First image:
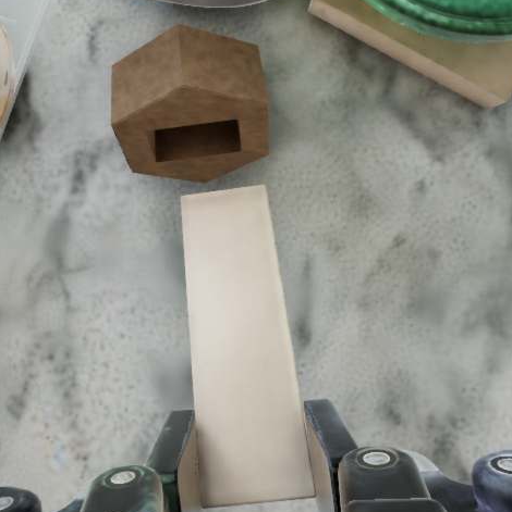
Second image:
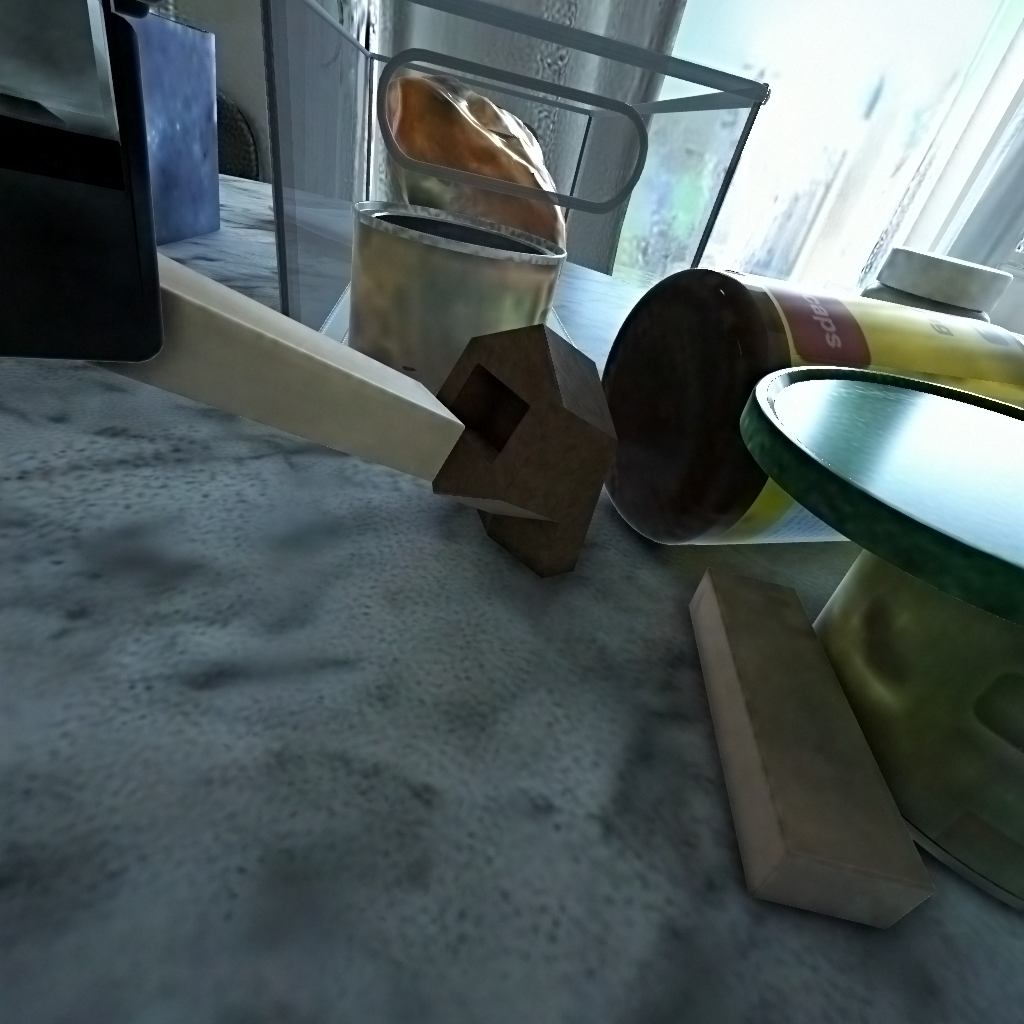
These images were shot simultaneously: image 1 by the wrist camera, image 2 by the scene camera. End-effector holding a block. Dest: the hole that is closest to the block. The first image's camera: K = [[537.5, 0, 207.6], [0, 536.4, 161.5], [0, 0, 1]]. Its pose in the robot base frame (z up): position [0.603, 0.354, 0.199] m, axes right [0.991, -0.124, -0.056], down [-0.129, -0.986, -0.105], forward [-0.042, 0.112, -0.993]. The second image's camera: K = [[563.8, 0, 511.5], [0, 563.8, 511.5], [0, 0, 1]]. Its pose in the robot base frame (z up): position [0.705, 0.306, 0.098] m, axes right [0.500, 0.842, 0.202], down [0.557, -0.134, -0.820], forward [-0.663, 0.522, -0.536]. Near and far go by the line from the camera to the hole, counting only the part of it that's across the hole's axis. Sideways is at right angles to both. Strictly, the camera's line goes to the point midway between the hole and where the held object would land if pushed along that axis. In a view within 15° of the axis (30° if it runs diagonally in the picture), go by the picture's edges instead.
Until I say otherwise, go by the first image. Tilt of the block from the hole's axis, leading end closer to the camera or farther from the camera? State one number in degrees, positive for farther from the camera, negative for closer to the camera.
-1
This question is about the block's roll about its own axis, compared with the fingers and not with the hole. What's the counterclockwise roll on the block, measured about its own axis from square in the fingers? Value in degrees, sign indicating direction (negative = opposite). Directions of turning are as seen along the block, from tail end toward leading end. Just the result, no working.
+2
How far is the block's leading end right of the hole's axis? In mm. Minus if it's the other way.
+6.9
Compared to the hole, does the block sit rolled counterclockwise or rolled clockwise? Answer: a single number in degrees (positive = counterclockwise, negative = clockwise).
+1
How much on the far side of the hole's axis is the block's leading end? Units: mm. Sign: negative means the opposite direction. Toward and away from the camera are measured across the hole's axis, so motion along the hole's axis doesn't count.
+8.5
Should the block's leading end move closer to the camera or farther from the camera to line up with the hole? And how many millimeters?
Closer, 8.5 mm
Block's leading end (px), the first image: (225, 200)
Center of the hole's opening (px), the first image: (195, 141)
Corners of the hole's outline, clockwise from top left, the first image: (145, 131), (238, 118), (241, 151), (156, 162)
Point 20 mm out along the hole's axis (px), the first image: (200, 200)
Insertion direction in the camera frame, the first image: [-0.09, -0.84, 0.54]
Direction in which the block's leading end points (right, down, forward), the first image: [-0.09, -0.85, 0.53]
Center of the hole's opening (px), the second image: (484, 411)
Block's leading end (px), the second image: (426, 430)
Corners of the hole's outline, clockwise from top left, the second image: (477, 362), (530, 406), (491, 465), (444, 415)
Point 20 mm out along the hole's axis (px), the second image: (422, 379)
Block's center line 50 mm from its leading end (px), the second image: (191, 330)
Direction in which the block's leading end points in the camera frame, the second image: [0.68, 0.23, 0.70]
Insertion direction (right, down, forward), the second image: [0.67, 0.24, 0.70]
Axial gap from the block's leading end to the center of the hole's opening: 16.3 mm
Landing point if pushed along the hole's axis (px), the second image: (477, 452)
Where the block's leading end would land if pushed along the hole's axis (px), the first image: (219, 154)
